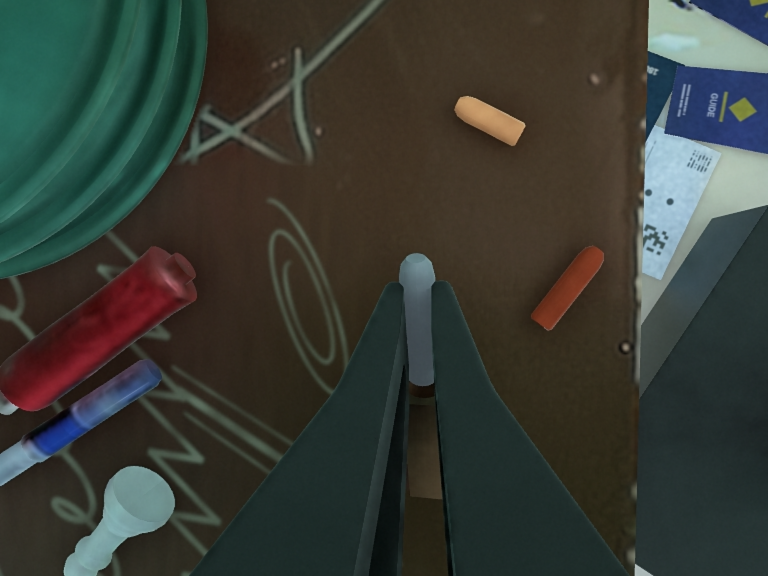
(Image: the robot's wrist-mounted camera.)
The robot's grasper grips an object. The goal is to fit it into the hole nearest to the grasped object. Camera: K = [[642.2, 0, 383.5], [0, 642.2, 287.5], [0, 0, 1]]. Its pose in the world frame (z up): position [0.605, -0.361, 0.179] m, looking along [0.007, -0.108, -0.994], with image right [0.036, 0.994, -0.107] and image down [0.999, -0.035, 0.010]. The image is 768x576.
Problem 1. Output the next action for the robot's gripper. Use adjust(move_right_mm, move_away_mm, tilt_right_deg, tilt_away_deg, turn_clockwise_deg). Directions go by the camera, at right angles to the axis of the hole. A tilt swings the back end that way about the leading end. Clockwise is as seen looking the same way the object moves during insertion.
adjust(0.2, -0.2, 0, 6, 0)
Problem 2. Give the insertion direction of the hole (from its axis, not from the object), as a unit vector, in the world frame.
[0.90, 0.00, -0.43]
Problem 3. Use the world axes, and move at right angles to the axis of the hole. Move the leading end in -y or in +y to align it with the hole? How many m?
+y, 0.0002 m
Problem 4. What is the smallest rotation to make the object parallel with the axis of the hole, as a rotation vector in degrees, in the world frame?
[0, -6, 0]
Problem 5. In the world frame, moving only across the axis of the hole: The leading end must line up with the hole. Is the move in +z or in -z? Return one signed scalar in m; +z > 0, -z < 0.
0.0002
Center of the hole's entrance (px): (425, 387)
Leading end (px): (423, 377)
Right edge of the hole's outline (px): (443, 386)
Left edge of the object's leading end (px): (407, 378)
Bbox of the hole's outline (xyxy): [406, 376, 443, 398]
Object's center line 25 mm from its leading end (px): (416, 272)
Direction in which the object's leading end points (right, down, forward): [0.08, 0.85, 0.53]
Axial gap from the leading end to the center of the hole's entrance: 0.0024 m
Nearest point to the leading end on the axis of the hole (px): (424, 377)
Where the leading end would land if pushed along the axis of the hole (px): (423, 386)
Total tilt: 6°
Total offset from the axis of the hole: 0.0003 m
